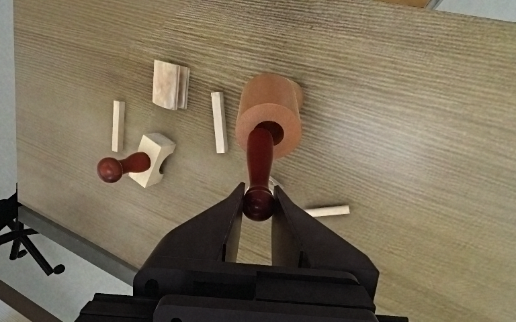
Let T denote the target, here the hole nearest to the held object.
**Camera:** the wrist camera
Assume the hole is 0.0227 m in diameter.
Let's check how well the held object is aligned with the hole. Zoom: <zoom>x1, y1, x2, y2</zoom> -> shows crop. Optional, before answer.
<zoom>210, 80, 330, 200</zoom>
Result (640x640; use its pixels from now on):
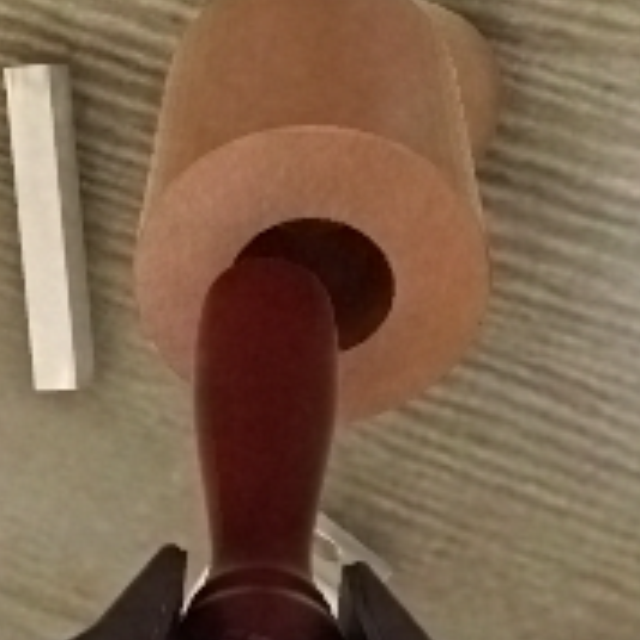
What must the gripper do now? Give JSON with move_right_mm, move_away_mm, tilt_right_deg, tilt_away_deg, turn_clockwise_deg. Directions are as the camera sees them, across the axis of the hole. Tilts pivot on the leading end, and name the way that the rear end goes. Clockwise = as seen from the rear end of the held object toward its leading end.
{"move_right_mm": 5.9, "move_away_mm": -2.4, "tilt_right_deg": 0, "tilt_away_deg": 0, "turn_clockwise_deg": 0}
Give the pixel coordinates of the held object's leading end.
(267, 309)
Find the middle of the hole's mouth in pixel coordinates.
(310, 290)
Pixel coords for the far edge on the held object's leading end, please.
(266, 361)
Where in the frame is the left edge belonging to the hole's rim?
(227, 288)
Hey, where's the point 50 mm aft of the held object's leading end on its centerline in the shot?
(258, 571)
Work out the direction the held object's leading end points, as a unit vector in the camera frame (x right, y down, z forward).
[0.03, -0.64, 0.77]
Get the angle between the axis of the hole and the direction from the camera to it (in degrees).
34 degrees
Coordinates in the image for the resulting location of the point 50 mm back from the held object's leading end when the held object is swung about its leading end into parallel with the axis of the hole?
(256, 569)
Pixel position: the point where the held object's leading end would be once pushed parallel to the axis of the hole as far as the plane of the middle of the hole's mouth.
(267, 303)
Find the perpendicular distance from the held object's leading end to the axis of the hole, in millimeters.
6 mm
